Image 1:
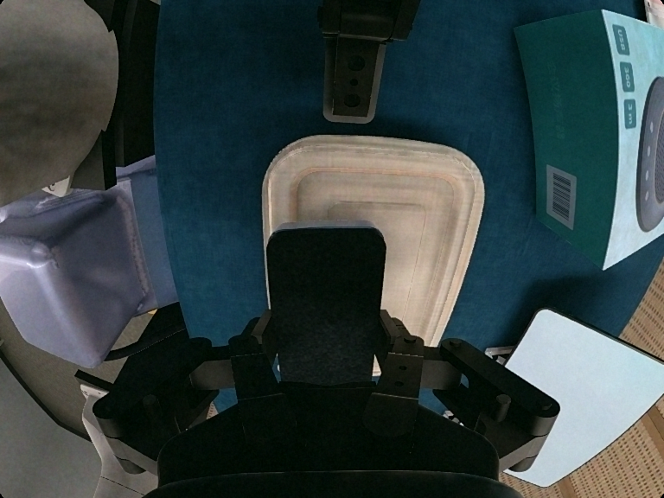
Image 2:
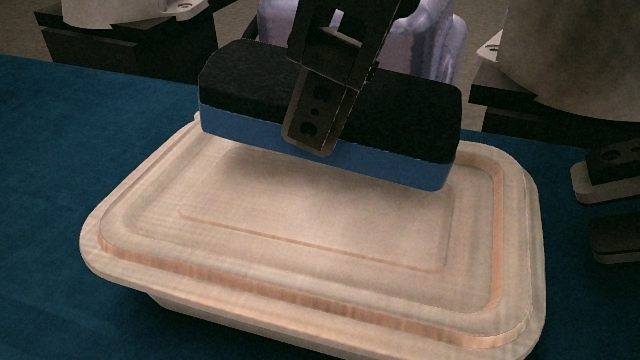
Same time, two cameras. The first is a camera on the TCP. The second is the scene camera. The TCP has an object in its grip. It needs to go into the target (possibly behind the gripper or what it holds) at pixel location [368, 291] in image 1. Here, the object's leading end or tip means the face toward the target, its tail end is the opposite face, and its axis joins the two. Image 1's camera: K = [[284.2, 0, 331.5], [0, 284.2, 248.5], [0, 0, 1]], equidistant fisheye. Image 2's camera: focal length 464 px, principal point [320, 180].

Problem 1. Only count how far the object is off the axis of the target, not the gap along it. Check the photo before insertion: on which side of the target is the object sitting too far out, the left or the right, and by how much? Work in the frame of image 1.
The left, 27.5 mm
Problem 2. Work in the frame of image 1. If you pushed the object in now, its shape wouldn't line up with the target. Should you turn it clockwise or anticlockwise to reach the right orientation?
Turn it clockwise.
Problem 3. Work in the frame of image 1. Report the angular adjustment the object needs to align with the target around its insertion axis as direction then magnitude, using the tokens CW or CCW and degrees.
CW 2
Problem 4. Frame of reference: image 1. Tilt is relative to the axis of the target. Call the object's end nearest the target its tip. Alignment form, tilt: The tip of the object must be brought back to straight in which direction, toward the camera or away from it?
The tip must be brought back 8° toward the camera.
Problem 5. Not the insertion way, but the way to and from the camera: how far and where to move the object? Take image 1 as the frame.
2.6 mm closer to the camera
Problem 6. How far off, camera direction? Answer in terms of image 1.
2.6 mm too far from the camera.
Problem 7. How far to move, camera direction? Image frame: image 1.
2.6 mm toward the camera.
